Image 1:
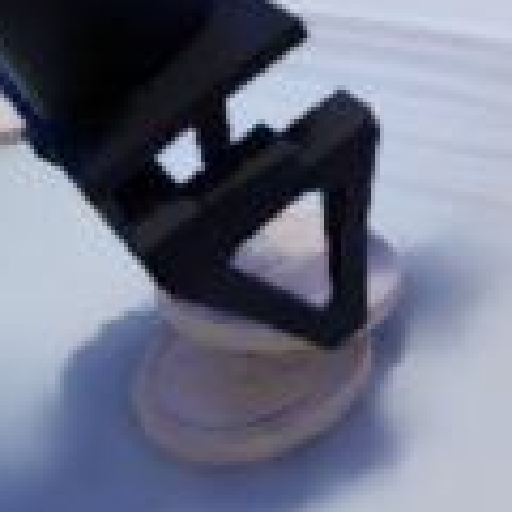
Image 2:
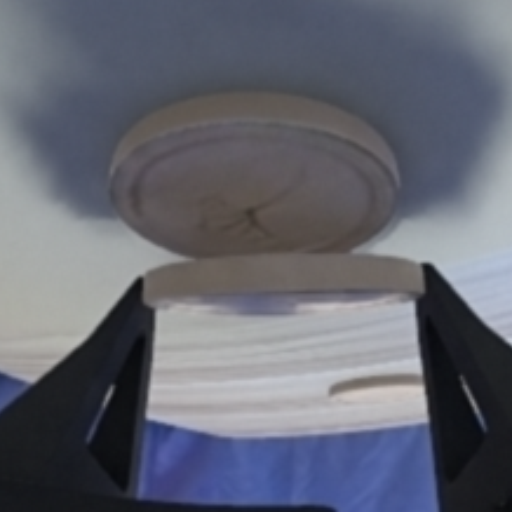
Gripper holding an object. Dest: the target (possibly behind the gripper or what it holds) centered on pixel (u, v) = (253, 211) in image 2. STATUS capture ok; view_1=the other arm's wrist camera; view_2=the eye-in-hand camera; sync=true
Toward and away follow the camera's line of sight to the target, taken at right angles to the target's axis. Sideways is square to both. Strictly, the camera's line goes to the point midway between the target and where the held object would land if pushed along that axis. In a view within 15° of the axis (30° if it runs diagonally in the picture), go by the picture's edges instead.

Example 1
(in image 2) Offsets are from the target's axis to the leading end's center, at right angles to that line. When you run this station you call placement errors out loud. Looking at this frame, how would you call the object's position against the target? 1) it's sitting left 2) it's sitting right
2
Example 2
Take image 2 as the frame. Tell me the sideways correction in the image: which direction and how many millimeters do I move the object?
Left, 8.5 mm
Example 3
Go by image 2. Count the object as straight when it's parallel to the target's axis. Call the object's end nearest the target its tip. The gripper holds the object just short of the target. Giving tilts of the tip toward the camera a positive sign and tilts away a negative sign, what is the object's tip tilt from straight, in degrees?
+14.8°
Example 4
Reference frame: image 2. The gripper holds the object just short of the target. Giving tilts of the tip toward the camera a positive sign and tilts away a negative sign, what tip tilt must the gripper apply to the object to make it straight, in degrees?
-14.8°
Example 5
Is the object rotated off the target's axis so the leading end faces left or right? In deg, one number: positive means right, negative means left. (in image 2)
-2.0
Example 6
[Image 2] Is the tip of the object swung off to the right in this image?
No.
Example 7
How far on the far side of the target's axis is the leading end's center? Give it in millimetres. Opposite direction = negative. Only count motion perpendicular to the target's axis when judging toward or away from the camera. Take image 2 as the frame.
17.7
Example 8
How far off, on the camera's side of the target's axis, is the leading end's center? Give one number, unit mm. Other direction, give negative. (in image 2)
-17.7
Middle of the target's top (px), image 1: (247, 353)
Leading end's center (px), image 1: (277, 288)
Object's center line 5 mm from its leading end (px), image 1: (277, 274)
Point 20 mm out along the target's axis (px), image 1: (232, 305)
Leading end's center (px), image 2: (283, 276)
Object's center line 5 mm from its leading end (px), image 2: (283, 294)
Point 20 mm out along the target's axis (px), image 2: (251, 280)
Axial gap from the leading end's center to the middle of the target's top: 11.7 mm
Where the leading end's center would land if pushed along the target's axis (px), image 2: (283, 240)
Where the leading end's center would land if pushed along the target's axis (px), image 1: (284, 316)
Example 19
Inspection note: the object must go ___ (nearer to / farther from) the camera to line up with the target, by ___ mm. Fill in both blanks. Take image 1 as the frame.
Nearer to, 12.6 mm
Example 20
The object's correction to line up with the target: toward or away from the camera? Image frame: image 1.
Toward
